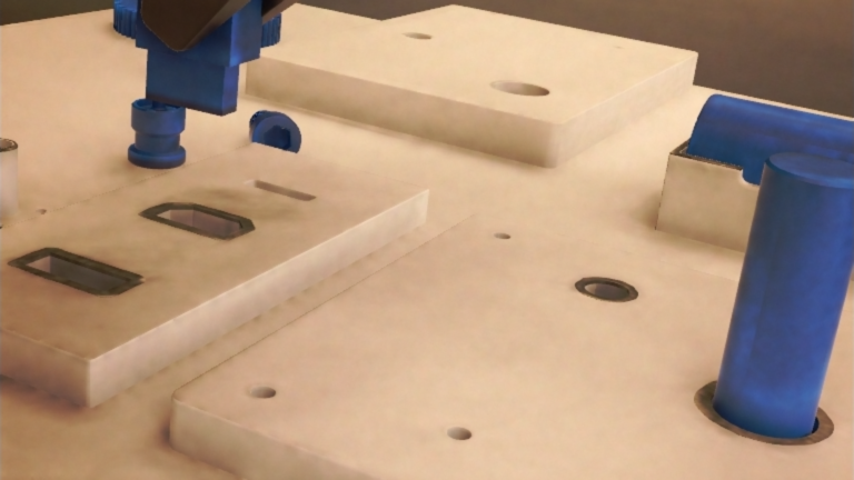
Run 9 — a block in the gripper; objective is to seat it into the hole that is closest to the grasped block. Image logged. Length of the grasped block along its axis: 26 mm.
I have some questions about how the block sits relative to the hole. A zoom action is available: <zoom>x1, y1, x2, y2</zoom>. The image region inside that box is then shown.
<zoom>60, 30, 350, 320</zoom>
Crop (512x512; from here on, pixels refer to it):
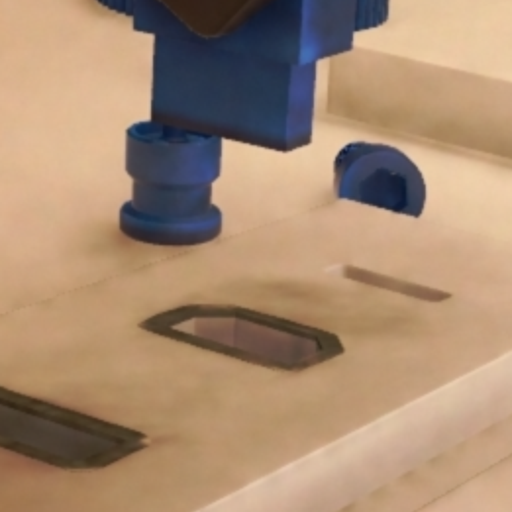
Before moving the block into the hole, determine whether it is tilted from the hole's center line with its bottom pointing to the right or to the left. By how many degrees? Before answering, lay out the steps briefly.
Bottom at (238, 129)
10 mm back along its center line: (243, 42)
If it were straight, that would be at (242, 42)
The difference has a component of 1.2 px to the right
At about 9.16 px/mm, that's 1.2 / 9.16 = 0.1 mm
Its rear end leans asin(0.1 / 10) = 1° that way, so its bottom points to the left
=> left, 1 degree
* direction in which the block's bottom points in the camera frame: [-0.12, 0.93, 0.34]
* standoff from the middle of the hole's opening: 23.9 mm
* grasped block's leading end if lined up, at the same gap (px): (259, 134)
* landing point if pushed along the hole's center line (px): (229, 328)
